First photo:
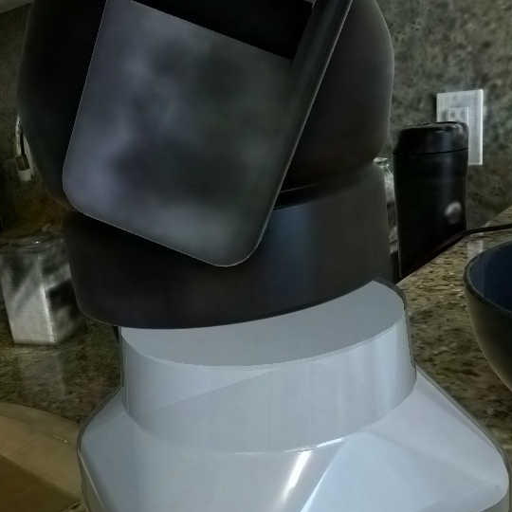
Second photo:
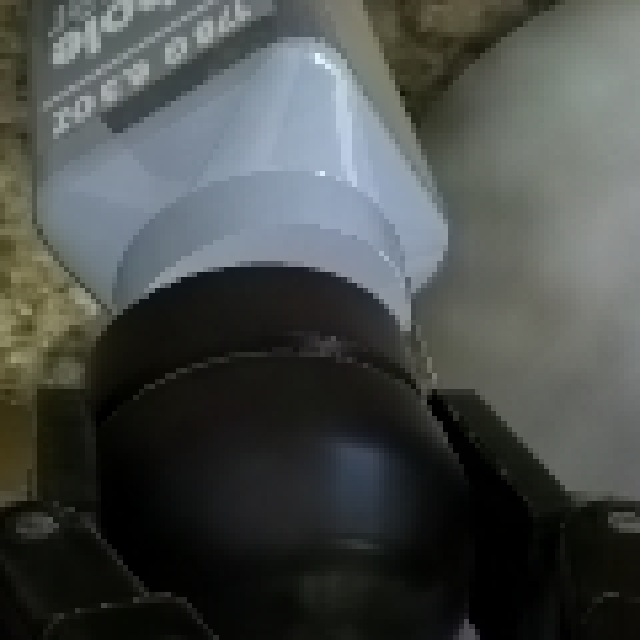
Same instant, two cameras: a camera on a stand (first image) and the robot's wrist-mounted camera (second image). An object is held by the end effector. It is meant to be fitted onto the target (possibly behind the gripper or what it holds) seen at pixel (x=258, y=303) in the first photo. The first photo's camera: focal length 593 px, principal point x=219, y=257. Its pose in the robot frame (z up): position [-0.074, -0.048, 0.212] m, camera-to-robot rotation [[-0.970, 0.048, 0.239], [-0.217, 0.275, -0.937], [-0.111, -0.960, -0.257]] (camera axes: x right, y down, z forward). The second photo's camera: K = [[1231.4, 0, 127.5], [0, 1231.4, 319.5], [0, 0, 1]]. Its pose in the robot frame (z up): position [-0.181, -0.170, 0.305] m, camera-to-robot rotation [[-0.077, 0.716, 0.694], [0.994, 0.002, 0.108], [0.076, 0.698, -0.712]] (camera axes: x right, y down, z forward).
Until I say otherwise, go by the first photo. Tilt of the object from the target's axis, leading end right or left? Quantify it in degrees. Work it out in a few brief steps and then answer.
Leading end at x=232, y=274
10 mm back along its center line: x=222, y=211
If it were straight, that would be at x=225, y=211
The difference has a component of 2.9 px left
At about 6.61 px/mm, that's 2.9 / 6.61 = 0.4 mm
Its rear end leans asin(0.4 / 10) = 2° that way, so its leading end points right
Answer: 2 degrees right
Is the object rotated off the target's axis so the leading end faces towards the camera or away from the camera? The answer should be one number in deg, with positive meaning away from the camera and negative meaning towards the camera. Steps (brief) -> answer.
Leading end at x=232, y=274
10 mm back along its center line: x=222, y=211
If it were straight, that would be at x=225, y=211
The difference has a component of 0.3 px away from the camera
At about 1.21 px/mm, that's 0.3 / 1.21 = 0.2 mm
Its rear end leans asin(0.2 / 10) = 1° that way, so its leading end points towards the camera
Answer: -1
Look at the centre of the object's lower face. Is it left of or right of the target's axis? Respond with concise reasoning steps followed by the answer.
Leading end at x=232, y=274, target at x=258, y=303
Gap along the axis ≈ 3.6 mm
Pushed straight on, it lands at x=234, y=296
Its miss has a component of 23.2 px left
Scale that way ≈ 6.54 px/mm
Offset = 23.2 / 6.54 = 3.5 mm
Answer: Left
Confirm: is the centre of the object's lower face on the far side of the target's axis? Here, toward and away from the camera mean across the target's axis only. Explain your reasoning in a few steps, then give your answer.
The first photo: leading end at x=232, y=274, target at x=258, y=303
The second photo: leading end at x=244, y=378, target at x=269, y=338
Let g be the gap along the axis, d the offset away from the first photo's camera, and s the offset to the right in the first photo
s ≈ -3.6 mm
In the first photo it looks 4.9 mm out along the axis: 0.94 g + 0.34 d + 0.01 s = 4.9
In the second photo it looks -4.8 mm across the axis (right is positive): -1.0 d + 0.1 s = -4.8
Solving: g = 3.6 mm, d = 4.4 mm
Answer: Yes
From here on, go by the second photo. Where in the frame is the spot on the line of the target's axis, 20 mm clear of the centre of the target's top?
x=293, y=446
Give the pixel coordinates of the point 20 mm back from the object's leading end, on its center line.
x=262, y=493
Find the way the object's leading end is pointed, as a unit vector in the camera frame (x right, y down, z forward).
[-0.06, -0.73, 0.68]
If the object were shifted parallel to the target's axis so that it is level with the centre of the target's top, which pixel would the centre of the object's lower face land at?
x=240, y=360
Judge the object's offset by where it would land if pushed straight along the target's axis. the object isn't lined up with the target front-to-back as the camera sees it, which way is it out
back, away from the camera
